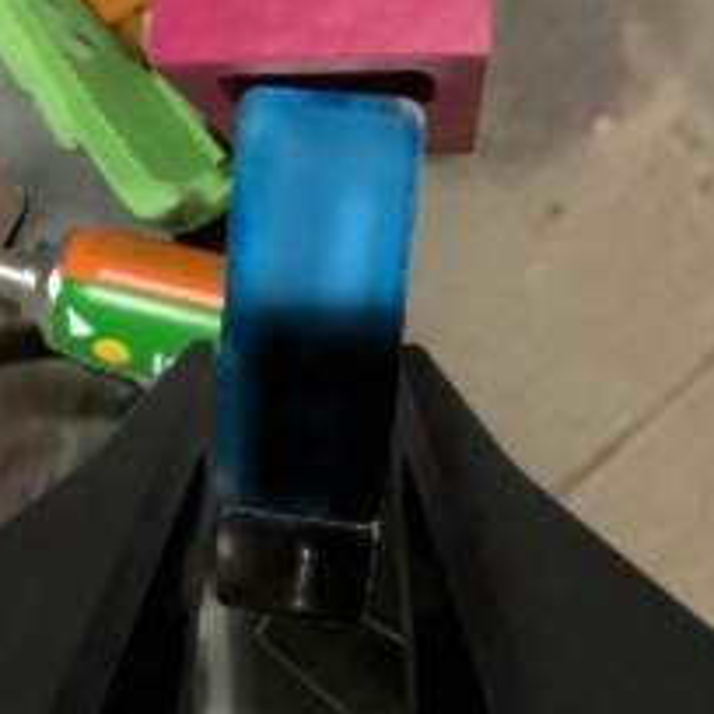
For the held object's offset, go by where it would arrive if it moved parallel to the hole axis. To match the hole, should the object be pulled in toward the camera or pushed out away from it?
Pushed out
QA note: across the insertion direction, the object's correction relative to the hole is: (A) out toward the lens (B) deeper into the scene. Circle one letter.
B
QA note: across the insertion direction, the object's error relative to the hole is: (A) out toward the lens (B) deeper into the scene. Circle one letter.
A
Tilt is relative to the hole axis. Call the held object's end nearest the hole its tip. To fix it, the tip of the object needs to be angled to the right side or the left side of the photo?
It needs to be angled to the left side.
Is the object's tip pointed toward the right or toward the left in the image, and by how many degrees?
Toward the right, 4°
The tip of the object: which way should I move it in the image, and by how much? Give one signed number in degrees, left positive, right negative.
4°
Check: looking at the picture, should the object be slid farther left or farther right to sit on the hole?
Farther left
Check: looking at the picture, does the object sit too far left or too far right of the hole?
Too far right
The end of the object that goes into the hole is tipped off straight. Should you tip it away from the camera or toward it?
away
